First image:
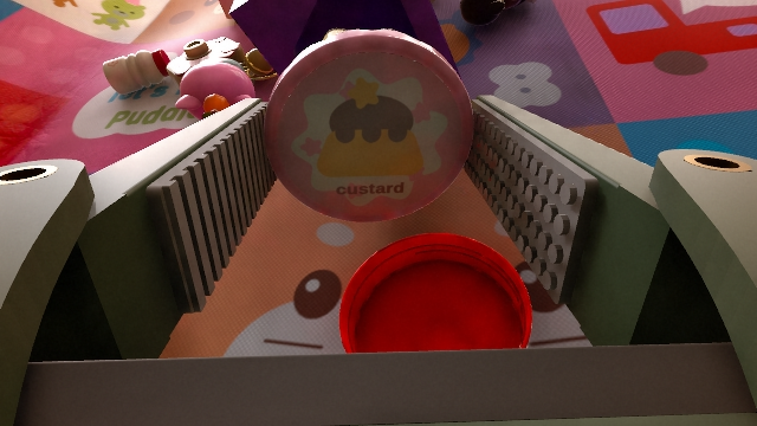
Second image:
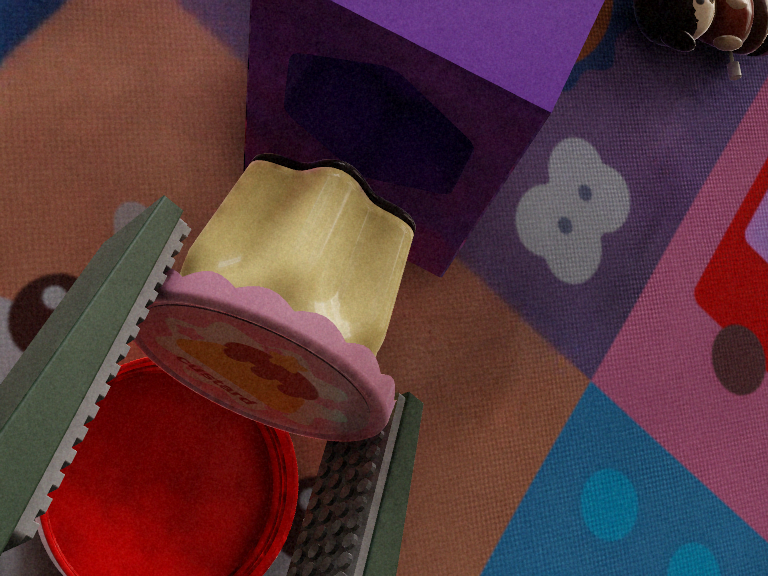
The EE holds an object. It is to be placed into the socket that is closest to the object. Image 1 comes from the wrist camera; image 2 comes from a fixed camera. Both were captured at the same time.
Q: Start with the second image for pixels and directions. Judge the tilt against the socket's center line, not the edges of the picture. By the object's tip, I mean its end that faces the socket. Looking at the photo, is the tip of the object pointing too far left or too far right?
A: It's pointing too far left.

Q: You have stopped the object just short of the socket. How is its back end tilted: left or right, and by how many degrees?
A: Right, 3°

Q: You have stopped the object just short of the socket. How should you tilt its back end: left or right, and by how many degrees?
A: Left, 3°

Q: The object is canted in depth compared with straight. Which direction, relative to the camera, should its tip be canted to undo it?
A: Toward the camera

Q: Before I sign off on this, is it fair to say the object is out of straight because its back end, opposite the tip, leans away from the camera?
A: No

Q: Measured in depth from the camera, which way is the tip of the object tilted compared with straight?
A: Away from the camera
